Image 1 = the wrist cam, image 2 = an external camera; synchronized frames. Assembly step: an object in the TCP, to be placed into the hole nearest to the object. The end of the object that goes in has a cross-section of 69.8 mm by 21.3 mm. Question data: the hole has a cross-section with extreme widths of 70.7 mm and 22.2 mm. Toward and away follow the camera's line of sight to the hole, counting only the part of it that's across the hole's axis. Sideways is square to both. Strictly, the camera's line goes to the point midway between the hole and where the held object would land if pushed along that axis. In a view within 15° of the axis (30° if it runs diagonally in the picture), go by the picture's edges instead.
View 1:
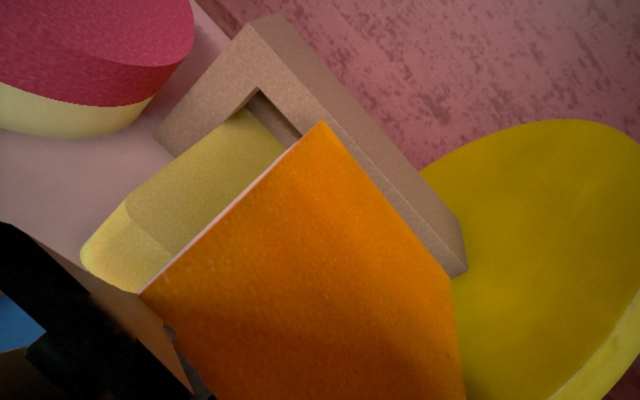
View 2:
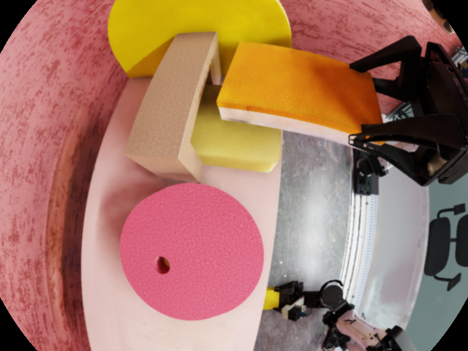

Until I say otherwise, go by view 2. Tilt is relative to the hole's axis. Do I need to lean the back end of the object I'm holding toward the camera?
No.
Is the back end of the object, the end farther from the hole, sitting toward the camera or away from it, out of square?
Toward the camera
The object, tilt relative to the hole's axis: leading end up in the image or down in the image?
Up
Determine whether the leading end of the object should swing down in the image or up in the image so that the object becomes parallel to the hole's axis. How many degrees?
2° down
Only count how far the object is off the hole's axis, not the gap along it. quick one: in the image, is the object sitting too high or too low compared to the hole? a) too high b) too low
a
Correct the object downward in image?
Yes
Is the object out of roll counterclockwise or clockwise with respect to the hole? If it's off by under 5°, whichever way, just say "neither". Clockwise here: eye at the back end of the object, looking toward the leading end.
neither
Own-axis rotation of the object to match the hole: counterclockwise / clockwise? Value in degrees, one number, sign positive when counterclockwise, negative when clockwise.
1
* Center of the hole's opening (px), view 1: (303, 174)
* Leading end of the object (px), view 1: (364, 217)
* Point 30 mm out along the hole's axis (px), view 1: (282, 214)
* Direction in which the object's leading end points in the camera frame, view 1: [0.22, -0.39, 0.90]
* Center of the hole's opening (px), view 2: (203, 107)
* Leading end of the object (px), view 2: (231, 75)
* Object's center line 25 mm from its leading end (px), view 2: (264, 79)
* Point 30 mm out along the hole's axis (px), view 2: (241, 110)
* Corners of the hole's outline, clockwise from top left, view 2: (209, 67), (212, 84), (197, 154), (190, 142)
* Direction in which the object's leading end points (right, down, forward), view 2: [-0.97, -0.20, 0.12]
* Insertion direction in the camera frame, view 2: [-0.99, -0.11, 0.04]
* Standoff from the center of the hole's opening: 19.6 mm
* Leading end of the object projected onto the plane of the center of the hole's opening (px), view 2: (205, 74)
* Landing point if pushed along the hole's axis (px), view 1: (369, 191)
